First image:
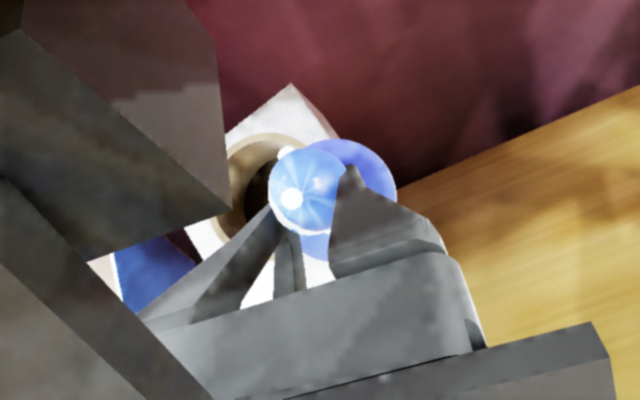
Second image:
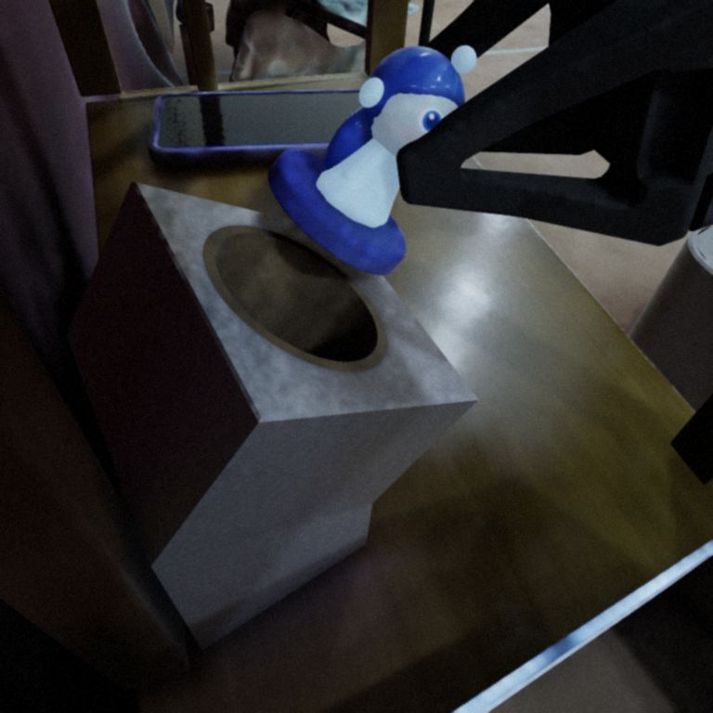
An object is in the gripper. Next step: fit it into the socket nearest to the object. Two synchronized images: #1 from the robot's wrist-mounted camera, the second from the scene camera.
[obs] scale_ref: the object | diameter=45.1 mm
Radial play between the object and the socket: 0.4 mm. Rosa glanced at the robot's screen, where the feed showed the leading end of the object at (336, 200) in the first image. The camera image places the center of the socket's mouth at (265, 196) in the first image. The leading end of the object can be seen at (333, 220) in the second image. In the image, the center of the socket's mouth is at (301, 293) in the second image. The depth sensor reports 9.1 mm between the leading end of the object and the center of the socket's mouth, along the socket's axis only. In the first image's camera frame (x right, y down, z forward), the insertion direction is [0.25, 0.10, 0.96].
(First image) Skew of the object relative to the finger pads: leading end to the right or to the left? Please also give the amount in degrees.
right, 1°
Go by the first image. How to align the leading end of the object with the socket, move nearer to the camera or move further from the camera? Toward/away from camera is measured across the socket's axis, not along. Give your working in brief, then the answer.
The first image: leading end at (336, 200), socket at (265, 196)
The second image: leading end at (333, 220), socket at (301, 293)
Let g be the gap along the axis, d the offset away from the first image's camera, and s the offset downward in the first image
s ≈ -7.5 mm
In the first image it looks -25.7 mm out along the axis: 0.37 g + 0.93 d + 0.04 s = -25.7
In the second image it looks 22.7 mm out along the axis: 0.88 g - 0.47 d - 0.05 s = 22.7
Solving: g = 8.9 mm, d = -30.8 mm
Answer: further
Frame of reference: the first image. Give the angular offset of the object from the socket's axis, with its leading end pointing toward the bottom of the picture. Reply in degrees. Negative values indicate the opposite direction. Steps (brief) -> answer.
Leading end at (336, 200)
50 mm back along its center line: (296, 196)
If it were straight, that would be at (296, 183)
The difference has a component of 12.5 px toward the bottom of the picture
At about 3.53 px/mm, that's 12.5 / 3.53 = 3.5 mm
Its back end leans asin(3.5 / 50) = 4° that way, so its leading end points toward the top of the picture
Answer: -4
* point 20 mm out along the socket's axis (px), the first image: (246, 190)
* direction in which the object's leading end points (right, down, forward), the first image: [0.26, 0.03, 0.97]
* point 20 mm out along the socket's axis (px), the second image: (344, 231)
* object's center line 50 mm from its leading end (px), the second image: (452, 68)
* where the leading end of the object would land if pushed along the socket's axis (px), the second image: (317, 244)
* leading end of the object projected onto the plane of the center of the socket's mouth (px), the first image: (341, 202)
